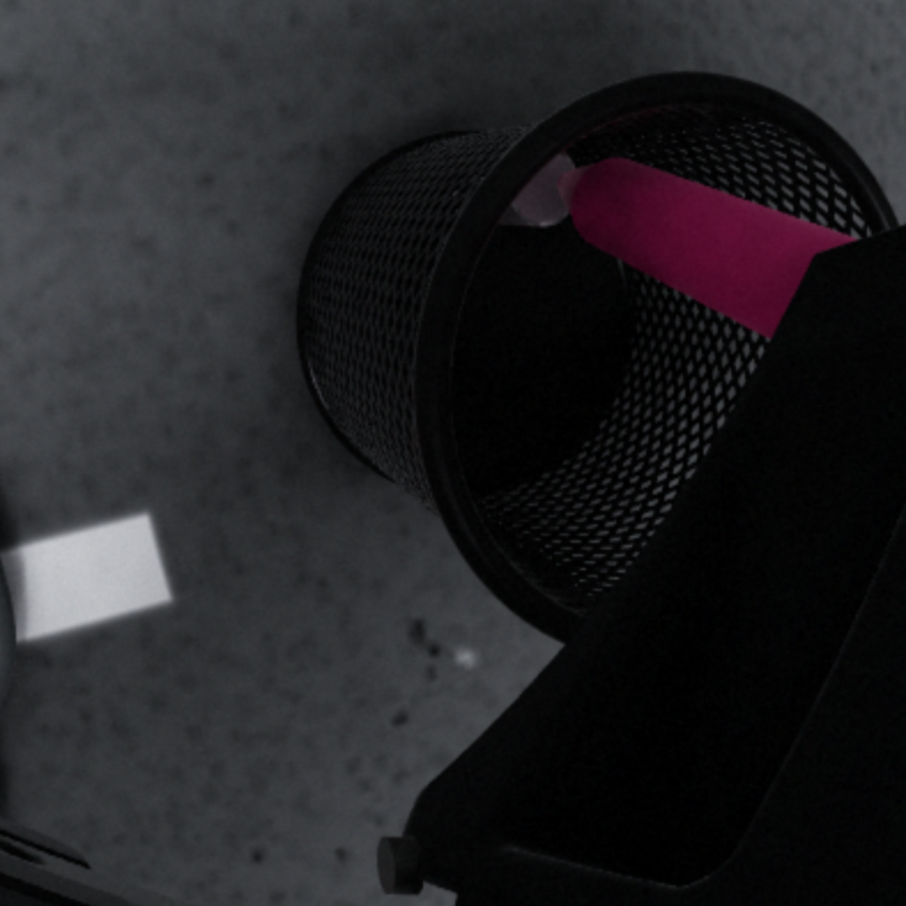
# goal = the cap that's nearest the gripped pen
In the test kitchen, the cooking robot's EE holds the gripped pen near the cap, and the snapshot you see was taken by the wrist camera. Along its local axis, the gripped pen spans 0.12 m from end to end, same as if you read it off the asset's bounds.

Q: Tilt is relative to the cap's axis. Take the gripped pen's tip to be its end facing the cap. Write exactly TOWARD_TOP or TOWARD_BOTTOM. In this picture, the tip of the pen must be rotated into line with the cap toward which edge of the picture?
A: TOWARD_BOTTOM

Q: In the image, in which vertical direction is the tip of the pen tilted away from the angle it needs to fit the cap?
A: Up

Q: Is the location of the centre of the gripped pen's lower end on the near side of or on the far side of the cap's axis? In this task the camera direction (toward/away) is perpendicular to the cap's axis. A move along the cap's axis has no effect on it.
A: near side

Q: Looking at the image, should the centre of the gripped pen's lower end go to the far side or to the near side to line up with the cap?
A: far side

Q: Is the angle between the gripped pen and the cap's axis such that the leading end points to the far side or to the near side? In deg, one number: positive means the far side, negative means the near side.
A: +4

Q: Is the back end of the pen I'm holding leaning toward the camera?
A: Yes.
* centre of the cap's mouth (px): x=543, y=185
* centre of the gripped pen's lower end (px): x=563, y=181
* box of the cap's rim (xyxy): [510, 149, 575, 222]
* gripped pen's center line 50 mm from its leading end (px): x=688, y=236
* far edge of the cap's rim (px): x=576, y=185
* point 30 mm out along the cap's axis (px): x=616, y=184
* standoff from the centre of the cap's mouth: 13.0 mm
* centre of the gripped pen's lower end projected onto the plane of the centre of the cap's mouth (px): x=535, y=182
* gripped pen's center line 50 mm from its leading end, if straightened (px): x=712, y=179
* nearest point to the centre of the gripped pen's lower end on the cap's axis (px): x=572, y=185
